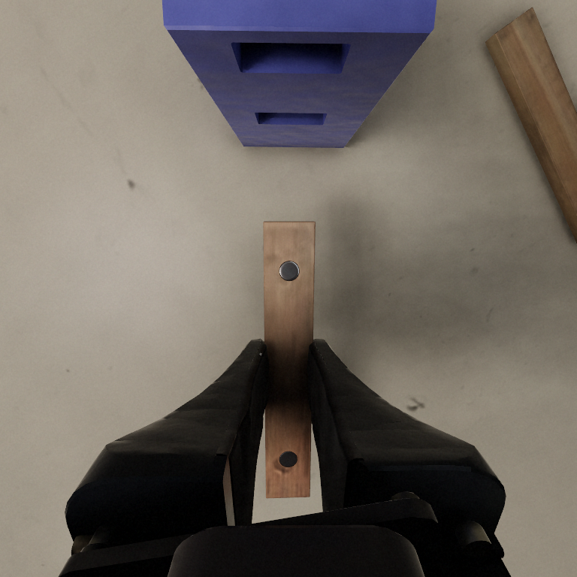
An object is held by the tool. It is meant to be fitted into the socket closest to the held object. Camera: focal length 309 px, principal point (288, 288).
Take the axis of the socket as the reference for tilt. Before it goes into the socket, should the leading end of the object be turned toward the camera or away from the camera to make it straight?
toward

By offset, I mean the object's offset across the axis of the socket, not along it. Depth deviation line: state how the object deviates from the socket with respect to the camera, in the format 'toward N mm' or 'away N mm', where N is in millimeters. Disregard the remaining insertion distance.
toward 6 mm
